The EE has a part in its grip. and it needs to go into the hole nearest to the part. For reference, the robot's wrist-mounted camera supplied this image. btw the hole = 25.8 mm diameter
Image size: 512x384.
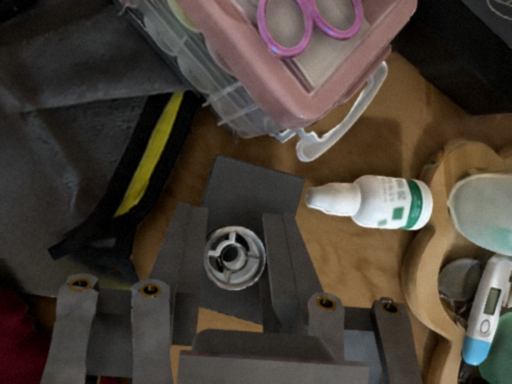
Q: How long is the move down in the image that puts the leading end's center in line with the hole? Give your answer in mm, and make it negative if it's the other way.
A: 5
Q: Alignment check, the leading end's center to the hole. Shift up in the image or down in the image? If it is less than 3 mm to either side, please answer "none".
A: down
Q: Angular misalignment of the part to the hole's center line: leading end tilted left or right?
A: left
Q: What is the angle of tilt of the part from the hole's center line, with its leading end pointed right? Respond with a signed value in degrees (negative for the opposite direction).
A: -10
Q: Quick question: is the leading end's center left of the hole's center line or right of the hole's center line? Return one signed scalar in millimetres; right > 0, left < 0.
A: -4
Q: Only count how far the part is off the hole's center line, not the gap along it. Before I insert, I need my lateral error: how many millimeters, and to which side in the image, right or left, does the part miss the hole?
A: 4 mm, left
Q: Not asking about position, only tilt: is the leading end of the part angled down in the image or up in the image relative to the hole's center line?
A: down
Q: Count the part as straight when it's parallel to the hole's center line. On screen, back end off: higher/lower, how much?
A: Higher, 2°
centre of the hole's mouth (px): (239, 260)
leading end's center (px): (228, 252)
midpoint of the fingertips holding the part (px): (233, 234)
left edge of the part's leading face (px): (200, 252)
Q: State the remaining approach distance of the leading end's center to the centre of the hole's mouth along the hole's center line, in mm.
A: Can't tell exactly when looking along the axis: probably 0 to 18 mm. A side view would settle it.
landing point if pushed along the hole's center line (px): (230, 250)
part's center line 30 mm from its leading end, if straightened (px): (219, 260)
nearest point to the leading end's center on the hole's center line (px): (237, 263)
